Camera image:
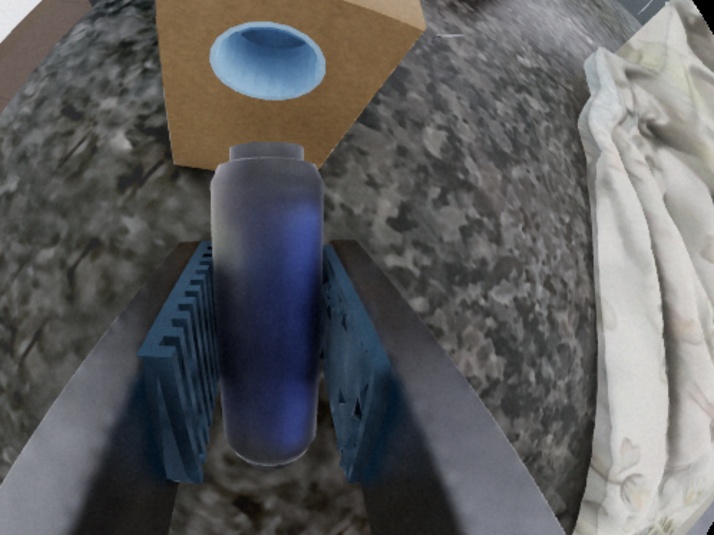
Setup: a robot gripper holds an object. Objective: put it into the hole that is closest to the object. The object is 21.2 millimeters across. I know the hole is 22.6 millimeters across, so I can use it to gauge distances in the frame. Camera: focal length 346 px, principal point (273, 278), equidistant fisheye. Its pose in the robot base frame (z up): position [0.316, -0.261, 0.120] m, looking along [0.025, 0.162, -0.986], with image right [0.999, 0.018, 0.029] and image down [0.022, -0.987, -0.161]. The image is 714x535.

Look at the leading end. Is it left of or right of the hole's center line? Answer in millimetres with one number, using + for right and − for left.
3

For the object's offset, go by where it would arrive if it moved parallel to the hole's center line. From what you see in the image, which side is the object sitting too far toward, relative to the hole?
The right

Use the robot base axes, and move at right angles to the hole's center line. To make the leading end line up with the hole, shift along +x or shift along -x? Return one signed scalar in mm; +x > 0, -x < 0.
-3

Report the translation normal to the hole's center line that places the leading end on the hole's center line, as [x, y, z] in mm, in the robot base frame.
[-2.6, 0.3, 0.6]

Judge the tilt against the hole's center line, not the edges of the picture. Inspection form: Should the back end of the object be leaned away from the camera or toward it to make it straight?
The back end should be leaned 21.0° toward the camera.

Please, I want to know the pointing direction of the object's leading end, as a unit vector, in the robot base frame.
[-0.03, 0.93, 0.37]

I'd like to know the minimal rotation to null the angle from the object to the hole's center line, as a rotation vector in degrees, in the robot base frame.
[-21, 2, -7]

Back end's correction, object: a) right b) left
b

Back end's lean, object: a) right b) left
a

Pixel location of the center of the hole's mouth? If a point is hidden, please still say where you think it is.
(267, 65)

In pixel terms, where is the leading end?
(266, 148)

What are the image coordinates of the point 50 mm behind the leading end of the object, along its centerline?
(269, 389)

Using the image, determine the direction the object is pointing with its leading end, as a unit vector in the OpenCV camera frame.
[-0.01, -0.98, -0.21]

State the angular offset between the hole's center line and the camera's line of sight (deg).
45.9 degrees

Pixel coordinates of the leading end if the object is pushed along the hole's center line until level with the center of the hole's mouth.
(279, 68)
